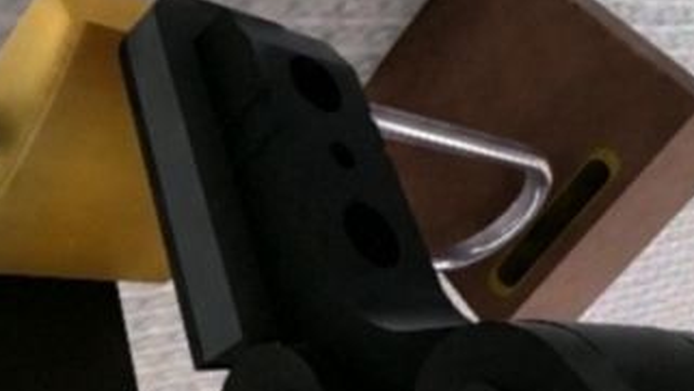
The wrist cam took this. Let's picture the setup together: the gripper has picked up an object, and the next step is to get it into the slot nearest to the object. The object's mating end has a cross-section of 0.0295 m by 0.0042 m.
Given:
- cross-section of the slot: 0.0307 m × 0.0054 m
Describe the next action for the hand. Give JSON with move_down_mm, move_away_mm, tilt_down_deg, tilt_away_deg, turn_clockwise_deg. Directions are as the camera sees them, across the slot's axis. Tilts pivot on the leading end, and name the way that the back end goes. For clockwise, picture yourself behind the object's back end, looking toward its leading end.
{"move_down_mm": 0.1, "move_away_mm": 0.1, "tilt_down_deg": -1, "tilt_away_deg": 1, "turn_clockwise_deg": -3}
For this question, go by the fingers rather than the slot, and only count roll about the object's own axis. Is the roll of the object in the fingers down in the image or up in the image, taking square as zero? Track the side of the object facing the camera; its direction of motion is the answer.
up
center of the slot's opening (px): [551, 224]
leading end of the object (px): [523, 219]
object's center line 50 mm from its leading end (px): [333, 186]
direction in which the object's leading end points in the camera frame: [0.76, 0.15, 0.63]
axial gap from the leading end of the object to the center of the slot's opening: 0.0091 m
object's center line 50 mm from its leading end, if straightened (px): [330, 182]
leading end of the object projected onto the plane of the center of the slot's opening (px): [551, 224]
